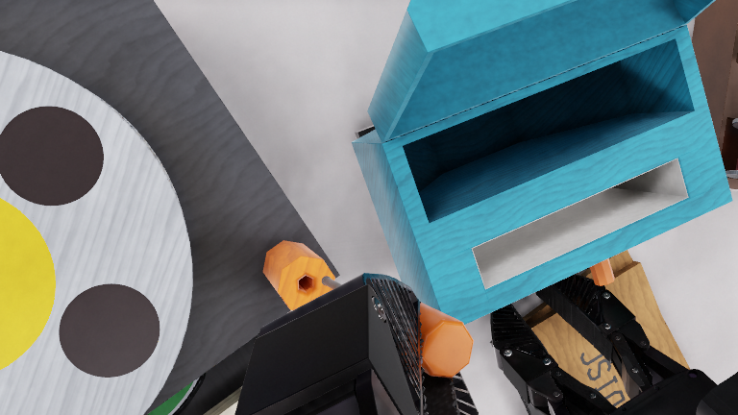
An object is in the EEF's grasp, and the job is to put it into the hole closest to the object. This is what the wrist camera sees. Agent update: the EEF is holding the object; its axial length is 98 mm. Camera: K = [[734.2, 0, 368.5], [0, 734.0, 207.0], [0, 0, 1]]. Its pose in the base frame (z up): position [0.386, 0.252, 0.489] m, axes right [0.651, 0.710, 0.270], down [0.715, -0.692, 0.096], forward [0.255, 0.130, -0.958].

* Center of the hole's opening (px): (306, 284)
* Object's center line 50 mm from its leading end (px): (375, 308)
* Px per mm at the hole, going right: 2.5
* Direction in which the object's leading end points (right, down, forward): [-0.36, -0.08, 0.93]
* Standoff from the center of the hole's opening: 24 mm
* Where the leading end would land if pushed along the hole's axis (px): (312, 268)

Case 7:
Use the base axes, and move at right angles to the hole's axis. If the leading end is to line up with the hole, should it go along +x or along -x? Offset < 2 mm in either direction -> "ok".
+x

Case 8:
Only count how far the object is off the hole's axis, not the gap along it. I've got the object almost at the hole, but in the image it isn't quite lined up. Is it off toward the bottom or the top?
top

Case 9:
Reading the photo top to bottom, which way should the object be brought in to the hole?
Toward the bottom

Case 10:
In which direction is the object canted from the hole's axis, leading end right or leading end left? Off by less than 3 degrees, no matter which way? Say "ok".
Left

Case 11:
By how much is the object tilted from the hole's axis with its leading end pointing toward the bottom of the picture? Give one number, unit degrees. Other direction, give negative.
1

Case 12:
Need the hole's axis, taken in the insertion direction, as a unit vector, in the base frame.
[0.00, 0.00, -1.00]

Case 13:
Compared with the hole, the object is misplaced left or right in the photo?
Right

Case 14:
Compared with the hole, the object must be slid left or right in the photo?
Left

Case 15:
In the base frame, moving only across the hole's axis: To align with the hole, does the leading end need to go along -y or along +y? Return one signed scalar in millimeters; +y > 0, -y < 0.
-6

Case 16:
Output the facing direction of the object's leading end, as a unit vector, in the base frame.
[-0.06, -0.08, -1.00]
